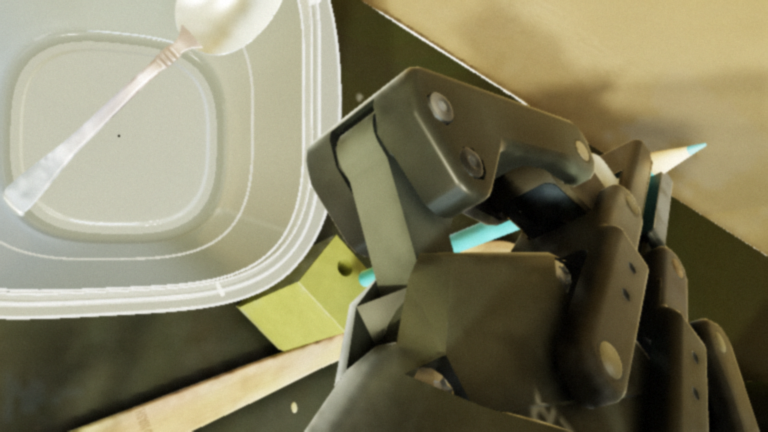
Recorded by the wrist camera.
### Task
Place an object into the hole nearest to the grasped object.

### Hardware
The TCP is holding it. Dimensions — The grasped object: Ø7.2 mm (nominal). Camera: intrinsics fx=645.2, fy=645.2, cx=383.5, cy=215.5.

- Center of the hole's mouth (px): (344, 267)
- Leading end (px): (364, 279)
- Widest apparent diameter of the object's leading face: 17 px
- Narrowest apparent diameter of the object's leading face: 13 px
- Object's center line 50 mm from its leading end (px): (441, 248)
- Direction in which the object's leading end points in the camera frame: [-0.61, 0.30, 0.73]
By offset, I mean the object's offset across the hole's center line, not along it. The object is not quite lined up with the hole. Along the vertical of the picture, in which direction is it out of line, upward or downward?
Downward
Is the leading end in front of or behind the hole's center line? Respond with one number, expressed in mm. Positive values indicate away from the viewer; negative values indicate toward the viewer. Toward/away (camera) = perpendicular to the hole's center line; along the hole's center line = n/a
4
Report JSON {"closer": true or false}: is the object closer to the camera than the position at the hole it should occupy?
{"closer": false}
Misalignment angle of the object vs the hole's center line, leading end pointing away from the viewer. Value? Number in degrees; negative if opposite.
1
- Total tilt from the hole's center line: 1 degree
